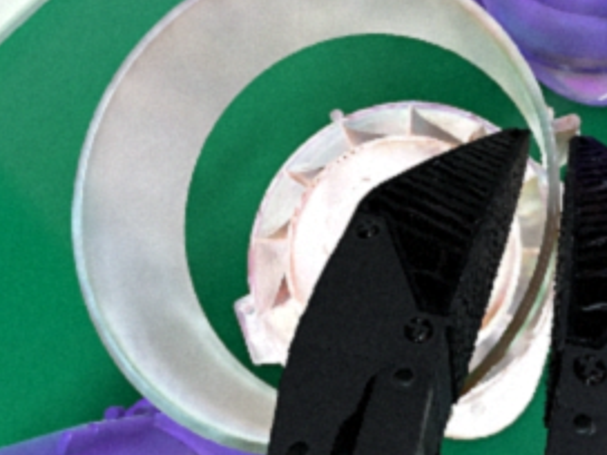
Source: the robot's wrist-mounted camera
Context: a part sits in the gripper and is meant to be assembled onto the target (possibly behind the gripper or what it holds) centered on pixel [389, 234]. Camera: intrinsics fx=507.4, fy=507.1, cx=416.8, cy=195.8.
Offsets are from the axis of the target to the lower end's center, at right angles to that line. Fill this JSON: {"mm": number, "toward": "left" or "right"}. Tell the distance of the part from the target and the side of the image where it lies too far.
{"mm": 6.1, "toward": "left"}

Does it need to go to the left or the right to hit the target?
right

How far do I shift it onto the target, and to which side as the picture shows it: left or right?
6.1 mm to the right

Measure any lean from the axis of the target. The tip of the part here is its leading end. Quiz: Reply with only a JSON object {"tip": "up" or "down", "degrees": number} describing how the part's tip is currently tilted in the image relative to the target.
{"tip": "up", "degrees": 8}

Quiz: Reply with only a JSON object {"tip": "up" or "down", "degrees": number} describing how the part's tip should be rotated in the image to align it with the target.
{"tip": "down", "degrees": 8}

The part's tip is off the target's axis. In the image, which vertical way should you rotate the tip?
Down

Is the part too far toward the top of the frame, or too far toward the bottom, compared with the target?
Too far toward the top
